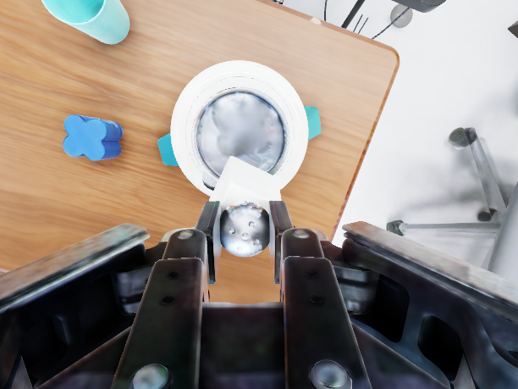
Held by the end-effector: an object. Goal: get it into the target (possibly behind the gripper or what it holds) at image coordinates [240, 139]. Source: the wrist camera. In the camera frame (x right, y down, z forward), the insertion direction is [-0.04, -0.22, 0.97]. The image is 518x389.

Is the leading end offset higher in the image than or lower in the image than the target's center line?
lower
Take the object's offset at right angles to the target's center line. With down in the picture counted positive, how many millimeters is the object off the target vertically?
33 mm
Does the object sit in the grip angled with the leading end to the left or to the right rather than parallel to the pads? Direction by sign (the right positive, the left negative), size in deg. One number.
-1.1
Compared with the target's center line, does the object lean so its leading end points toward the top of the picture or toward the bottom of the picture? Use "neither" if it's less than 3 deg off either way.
up
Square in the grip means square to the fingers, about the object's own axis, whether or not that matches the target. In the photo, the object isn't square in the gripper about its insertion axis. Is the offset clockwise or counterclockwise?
Clockwise
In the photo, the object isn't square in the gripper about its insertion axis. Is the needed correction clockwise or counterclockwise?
Counterclockwise
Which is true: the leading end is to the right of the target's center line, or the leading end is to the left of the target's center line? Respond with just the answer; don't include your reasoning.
right
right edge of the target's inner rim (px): [284, 139]
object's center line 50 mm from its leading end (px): [244, 216]
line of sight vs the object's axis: 15.8 deg
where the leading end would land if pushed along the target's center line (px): [243, 189]
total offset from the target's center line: 33 mm
